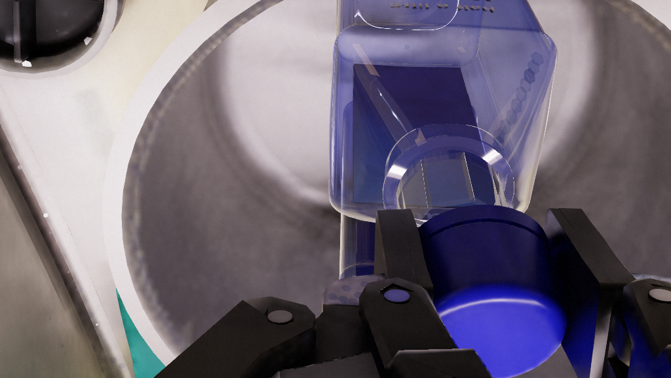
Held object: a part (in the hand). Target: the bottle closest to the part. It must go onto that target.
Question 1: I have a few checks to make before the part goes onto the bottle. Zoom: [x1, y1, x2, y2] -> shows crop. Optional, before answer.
[340, 88, 630, 378]
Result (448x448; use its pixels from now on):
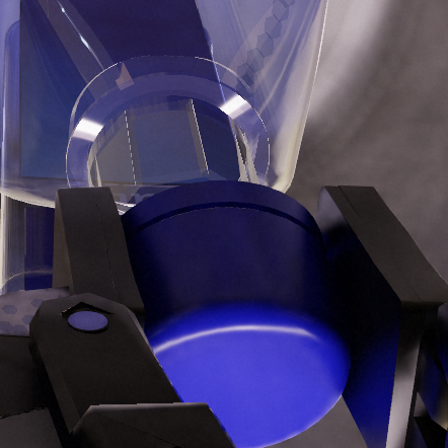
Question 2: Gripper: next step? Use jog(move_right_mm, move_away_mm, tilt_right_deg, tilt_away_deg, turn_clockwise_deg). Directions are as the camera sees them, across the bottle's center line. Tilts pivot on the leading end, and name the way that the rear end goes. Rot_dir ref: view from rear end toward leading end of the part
jog(-3.1, 0.0, 1, -10, 0)
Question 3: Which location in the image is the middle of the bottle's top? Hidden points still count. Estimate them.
(182, 243)
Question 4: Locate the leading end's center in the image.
(208, 261)
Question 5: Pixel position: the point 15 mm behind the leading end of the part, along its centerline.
(223, 346)
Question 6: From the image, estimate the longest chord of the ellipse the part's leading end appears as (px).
229
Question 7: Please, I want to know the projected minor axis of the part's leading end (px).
151
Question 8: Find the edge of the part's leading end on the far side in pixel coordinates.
(221, 331)
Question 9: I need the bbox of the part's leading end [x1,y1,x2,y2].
[95, 180, 322, 333]
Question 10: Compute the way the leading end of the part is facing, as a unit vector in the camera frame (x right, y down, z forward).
[-0.01, -0.68, 0.73]
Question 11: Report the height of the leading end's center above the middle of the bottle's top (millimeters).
5.2
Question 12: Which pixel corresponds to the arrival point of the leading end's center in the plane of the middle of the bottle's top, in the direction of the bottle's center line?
(203, 239)
